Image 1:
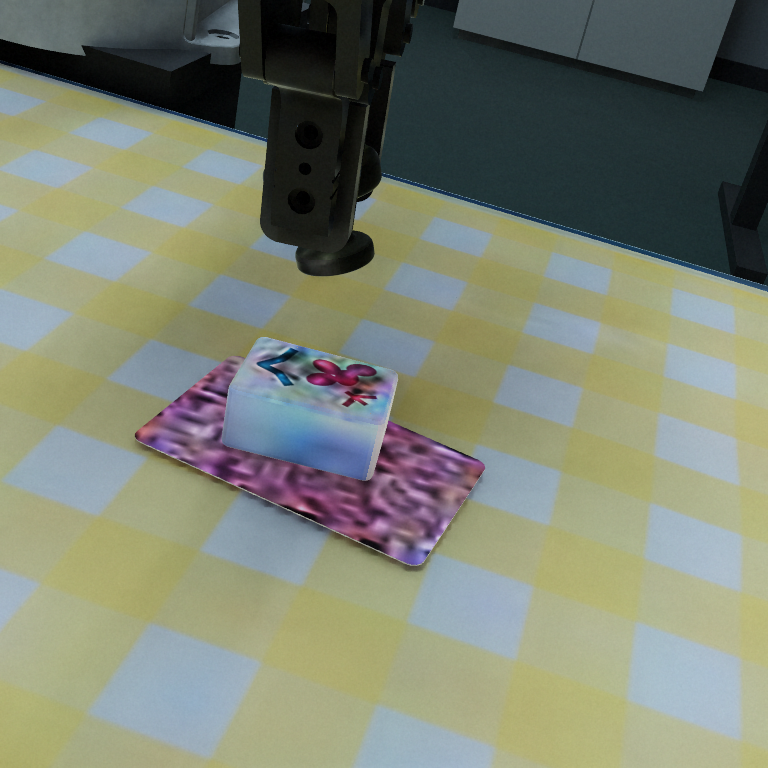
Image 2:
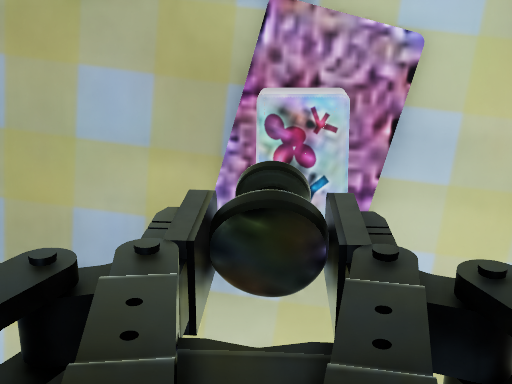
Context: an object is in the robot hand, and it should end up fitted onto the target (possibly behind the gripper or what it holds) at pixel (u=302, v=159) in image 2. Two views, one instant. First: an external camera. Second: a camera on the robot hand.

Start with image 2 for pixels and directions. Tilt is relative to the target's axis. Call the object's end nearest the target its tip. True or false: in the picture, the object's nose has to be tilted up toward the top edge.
False
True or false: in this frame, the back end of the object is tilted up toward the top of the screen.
False
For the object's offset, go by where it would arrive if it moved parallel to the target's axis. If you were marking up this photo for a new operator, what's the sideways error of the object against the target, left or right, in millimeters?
Left, 8.3 mm
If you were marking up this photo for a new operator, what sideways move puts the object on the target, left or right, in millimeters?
Right, 8.3 mm
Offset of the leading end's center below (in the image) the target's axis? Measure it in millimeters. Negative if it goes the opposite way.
2.1
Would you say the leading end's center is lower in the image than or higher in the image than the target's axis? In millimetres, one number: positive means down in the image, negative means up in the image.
2.1
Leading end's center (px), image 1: (335, 261)
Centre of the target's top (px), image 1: (317, 376)
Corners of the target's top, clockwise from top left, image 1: (257, 332), (400, 368), (384, 424), (228, 384)
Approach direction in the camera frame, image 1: [-0.20, 0.83, 0.52]
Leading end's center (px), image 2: (273, 191)
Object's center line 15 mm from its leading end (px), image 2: (271, 223)
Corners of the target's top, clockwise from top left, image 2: (255, 94), (350, 94), (346, 221), (256, 220)
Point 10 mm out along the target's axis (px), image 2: (302, 166)
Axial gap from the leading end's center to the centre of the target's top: 31.2 mm
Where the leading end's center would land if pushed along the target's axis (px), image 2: (276, 165)
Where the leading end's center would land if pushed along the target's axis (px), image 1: (316, 360)
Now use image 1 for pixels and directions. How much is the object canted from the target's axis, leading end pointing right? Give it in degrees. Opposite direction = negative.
19
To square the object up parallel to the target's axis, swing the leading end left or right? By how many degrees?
19° left
